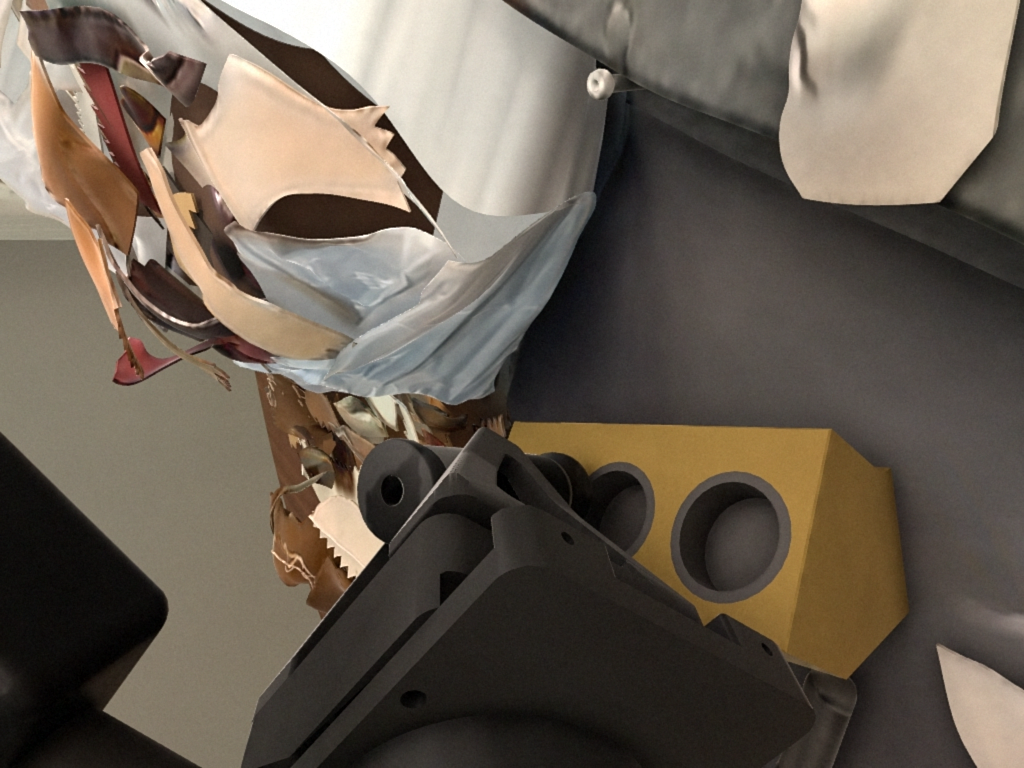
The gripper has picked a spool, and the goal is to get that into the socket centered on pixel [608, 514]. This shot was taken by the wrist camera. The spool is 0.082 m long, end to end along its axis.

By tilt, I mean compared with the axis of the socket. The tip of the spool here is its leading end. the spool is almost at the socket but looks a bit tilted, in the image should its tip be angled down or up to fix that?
its tip should be angled down.
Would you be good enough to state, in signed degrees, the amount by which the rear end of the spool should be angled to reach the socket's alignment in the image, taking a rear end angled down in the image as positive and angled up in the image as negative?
-13°
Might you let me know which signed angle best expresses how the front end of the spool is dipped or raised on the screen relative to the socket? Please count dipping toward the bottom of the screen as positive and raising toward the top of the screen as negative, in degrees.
-13°
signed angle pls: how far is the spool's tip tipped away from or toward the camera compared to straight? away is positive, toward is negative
+20°
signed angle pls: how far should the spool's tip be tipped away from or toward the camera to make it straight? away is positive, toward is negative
-20°
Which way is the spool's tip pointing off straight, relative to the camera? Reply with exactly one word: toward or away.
away
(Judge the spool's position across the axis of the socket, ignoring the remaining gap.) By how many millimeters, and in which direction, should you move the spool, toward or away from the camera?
19 mm toward the camera
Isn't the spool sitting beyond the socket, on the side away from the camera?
Yes
